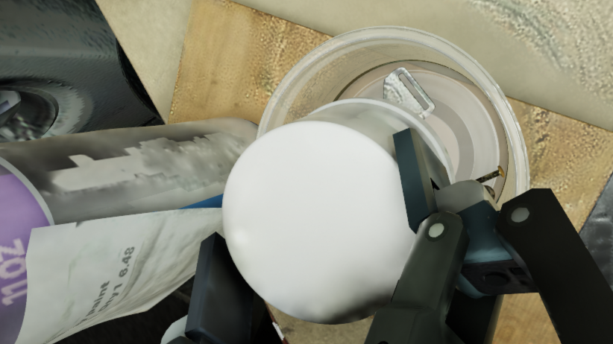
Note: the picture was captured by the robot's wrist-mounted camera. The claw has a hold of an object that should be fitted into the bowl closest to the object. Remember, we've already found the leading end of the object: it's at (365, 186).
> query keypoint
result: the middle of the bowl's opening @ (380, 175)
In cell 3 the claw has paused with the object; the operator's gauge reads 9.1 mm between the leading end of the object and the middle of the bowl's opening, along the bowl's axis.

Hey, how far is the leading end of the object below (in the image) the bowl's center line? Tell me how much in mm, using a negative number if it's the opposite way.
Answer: 3.2
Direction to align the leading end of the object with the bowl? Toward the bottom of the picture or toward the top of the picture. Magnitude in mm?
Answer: up, 3.2 mm
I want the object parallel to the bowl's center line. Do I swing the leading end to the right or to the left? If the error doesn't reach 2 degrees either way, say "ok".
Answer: ok
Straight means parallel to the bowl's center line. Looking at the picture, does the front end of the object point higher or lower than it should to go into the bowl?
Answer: higher
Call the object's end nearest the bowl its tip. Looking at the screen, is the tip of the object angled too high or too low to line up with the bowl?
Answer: Too high
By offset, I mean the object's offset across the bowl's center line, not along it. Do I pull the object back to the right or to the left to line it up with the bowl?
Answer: right
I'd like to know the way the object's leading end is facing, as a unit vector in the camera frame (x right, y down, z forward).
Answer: [0.28, -0.23, 0.93]
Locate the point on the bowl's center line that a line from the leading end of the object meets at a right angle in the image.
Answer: (375, 179)
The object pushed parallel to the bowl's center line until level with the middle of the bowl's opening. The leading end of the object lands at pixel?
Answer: (371, 182)
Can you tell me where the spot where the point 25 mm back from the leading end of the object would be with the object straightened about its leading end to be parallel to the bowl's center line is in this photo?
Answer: (346, 199)
